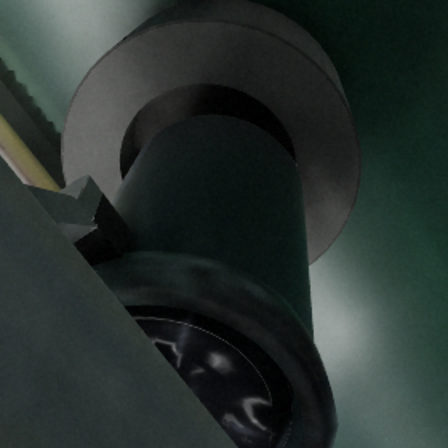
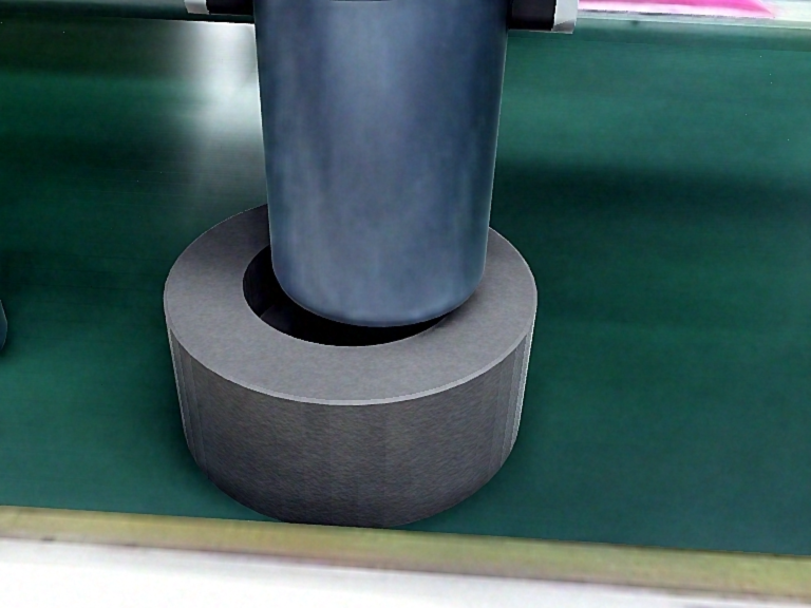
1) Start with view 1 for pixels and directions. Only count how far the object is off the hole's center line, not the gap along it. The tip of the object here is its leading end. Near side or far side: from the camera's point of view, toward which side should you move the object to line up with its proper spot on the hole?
Near side
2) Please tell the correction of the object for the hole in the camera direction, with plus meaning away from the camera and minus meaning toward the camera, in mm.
-5.5 mm
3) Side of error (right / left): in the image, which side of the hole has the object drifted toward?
Right
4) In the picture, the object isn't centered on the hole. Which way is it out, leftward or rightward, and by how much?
Rightward, 5.2 mm
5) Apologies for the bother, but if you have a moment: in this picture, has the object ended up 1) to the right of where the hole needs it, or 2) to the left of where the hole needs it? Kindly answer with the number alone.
1
